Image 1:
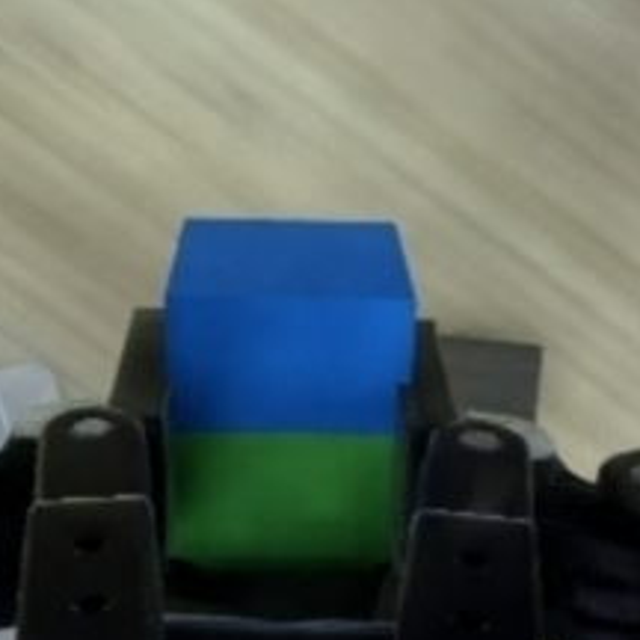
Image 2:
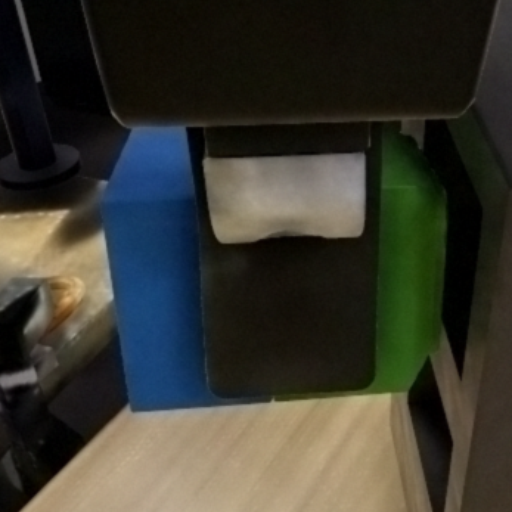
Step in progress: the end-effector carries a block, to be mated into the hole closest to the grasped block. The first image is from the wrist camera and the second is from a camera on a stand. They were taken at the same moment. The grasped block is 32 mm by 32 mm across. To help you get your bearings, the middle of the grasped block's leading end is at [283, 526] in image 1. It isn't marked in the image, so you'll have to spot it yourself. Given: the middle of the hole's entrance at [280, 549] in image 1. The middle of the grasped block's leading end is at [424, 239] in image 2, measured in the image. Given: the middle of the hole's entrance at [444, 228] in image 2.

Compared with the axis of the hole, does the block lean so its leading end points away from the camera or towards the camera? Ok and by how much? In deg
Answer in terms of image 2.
1° away
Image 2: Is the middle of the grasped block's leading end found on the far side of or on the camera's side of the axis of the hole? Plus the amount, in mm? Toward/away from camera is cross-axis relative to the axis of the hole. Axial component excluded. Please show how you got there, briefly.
Image 2: leading end at [424, 239], hole at [444, 228]
Image 1: leading end at [283, 526], hole at [280, 549]
Let g be the gap along the axis, d the offset away from image 2's camera, and s the offset downward in image 2
s ≈ 1.5 mm
In image 2 it looks 3.2 mm out along the axis: 0.98 g + 0.21 d = 3.2
In image 1 it looks 0.4 mm across the axis (right is positive): 0.88 d - 0.47 s = 0.4
Solving: g = 3.0 mm, d = 1.3 mm
So: 1.3 mm to the far side
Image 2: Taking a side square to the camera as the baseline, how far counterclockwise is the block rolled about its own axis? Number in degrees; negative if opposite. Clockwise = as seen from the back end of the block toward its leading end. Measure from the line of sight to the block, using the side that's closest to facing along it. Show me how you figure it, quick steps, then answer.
Across its leading end, its midline runs from [420, 314] to [428, 157]
Square to the camera, that would run from [429, 327] to [419, 152]
So it's rolled about 28° clockwise
So: -28
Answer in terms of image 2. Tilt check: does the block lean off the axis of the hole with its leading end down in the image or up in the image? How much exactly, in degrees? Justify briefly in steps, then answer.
Leading end at [424, 239]
30 mm back along its center line: [226, 249]
If it were straight, that would be at [226, 257]
The difference has a component of 7.5 px up in the image
At about 6.71 px/mm, that's 7.5 / 6.71 = 1.1 mm
Its back end leans asin(1.1 / 30) = 2° that way, so its leading end points down in the image
So: 2° down
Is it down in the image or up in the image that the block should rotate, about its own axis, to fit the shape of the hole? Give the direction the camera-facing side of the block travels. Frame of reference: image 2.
Down
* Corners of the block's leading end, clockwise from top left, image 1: [201, 479], [367, 482], [378, 579], [188, 576]
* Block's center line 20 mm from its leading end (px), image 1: [286, 407]
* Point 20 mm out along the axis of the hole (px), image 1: [283, 428]
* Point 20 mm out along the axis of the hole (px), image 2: [312, 239]
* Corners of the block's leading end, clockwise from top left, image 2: [410, 128], [450, 194], [439, 364], [404, 272]
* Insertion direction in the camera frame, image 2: [0.99, -0.08, 0.08]
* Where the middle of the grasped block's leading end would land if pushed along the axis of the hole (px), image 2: [443, 237]
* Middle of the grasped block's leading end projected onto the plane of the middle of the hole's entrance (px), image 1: [283, 543]
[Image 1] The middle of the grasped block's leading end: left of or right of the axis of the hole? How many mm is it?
0.4 mm right
